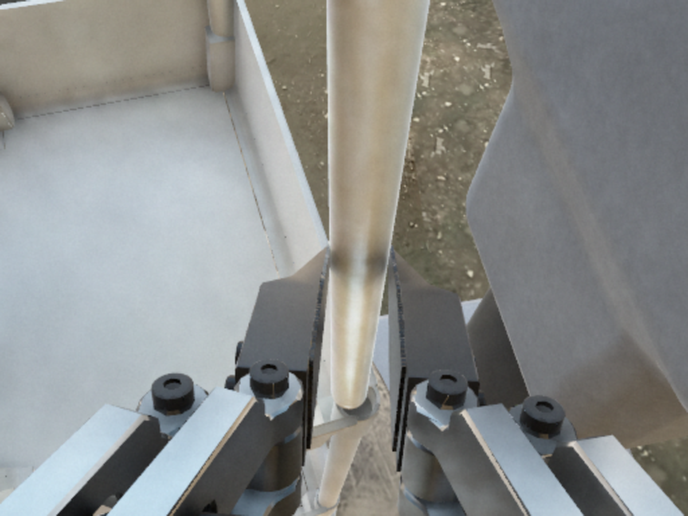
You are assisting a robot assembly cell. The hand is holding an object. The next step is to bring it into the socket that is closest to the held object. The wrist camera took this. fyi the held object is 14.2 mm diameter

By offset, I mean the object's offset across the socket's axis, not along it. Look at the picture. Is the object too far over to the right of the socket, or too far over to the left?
left

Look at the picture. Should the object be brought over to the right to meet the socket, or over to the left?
right

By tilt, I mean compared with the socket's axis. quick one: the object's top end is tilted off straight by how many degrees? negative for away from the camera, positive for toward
+1.7°

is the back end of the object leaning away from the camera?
no

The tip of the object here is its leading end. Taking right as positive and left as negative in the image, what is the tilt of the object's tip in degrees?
2.9°

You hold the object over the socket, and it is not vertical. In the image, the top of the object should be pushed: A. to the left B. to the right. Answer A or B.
B
